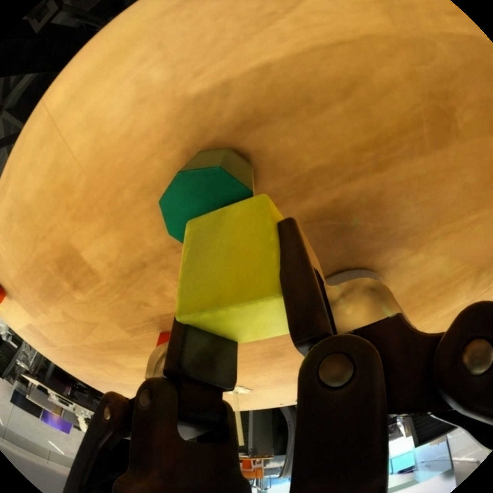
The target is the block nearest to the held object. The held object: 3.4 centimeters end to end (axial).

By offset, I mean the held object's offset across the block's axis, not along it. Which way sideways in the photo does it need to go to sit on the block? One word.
left

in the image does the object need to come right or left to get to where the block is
left

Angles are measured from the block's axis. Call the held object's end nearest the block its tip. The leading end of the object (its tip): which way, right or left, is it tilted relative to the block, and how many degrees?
Left, 8°

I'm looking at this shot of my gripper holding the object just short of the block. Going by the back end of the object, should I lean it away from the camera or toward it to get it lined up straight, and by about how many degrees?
Toward the camera, 12°
